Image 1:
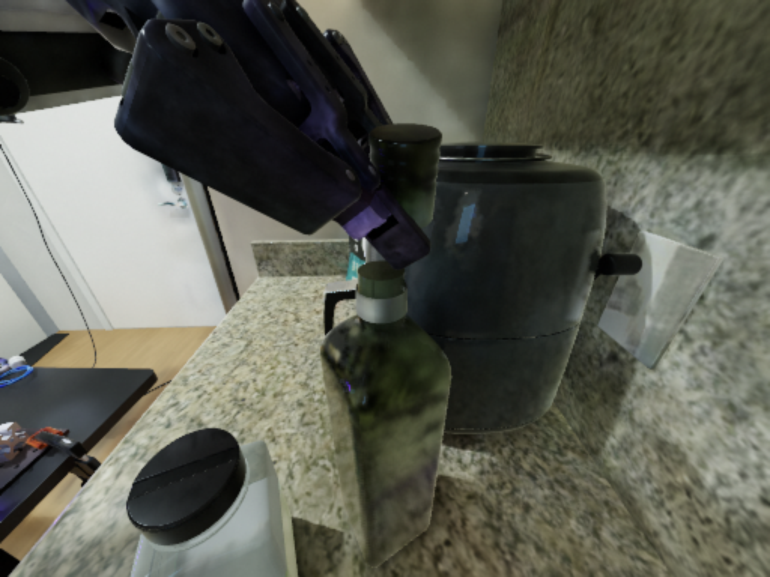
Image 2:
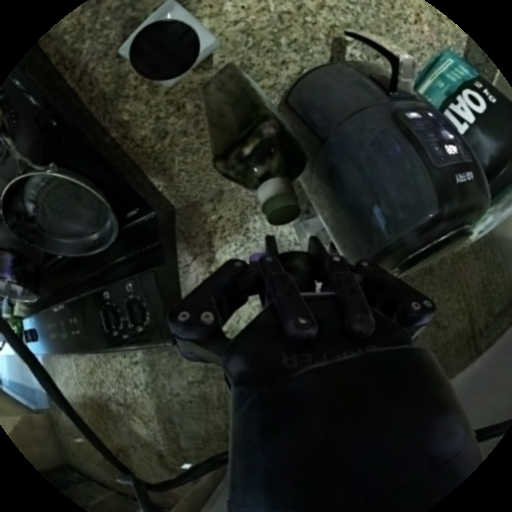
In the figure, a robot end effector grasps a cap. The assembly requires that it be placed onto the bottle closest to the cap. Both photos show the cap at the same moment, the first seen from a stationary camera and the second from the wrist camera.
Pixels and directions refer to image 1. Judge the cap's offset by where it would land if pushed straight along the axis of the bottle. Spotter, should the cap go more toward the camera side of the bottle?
No

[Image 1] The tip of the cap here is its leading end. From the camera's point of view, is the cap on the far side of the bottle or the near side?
The near side

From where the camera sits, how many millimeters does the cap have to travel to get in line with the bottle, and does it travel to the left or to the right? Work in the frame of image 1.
11 mm, to the left

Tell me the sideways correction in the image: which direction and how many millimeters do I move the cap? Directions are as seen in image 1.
Left, 11 mm

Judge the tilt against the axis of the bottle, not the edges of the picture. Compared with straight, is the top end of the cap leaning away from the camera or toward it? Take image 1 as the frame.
Toward

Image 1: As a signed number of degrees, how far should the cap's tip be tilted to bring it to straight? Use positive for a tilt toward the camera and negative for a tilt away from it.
+14°

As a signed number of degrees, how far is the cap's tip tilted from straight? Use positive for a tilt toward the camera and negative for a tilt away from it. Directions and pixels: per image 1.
-14°
